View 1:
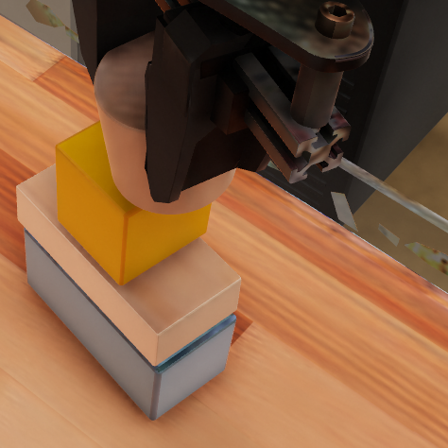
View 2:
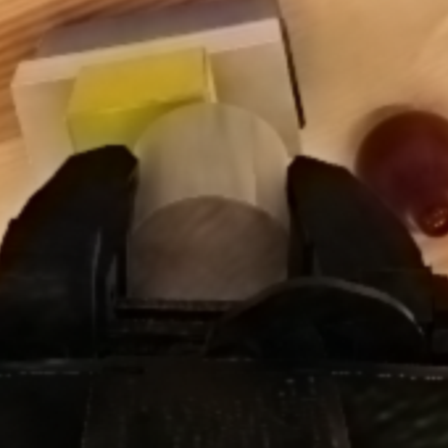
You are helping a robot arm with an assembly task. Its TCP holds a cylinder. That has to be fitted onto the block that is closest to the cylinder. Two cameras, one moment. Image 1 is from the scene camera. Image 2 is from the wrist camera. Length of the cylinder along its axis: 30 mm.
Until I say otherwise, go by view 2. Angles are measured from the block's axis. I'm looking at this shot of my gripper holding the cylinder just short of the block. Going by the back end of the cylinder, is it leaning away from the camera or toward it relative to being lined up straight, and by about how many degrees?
Away from the camera, 10°
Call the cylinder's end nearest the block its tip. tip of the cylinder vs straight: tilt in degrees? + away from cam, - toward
-10°
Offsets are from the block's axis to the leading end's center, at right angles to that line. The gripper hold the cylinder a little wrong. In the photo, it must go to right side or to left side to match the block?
Left side
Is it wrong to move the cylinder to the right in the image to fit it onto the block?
Yes
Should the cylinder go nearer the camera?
No
